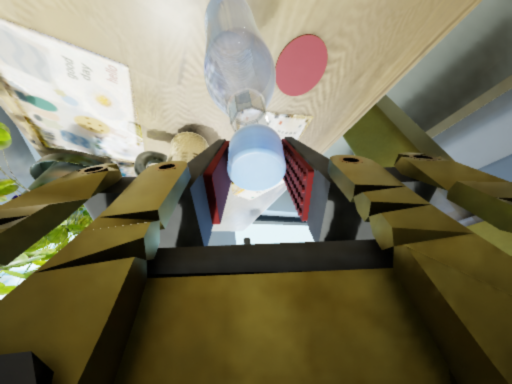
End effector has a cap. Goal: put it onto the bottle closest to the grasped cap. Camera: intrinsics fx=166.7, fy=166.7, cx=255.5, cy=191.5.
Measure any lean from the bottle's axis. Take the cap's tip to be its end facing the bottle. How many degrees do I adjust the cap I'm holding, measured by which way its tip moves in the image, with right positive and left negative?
-5°
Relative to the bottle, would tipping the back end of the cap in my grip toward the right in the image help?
Yes
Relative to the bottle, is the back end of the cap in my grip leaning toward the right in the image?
No
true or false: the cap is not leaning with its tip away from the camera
false
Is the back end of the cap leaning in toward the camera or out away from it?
toward
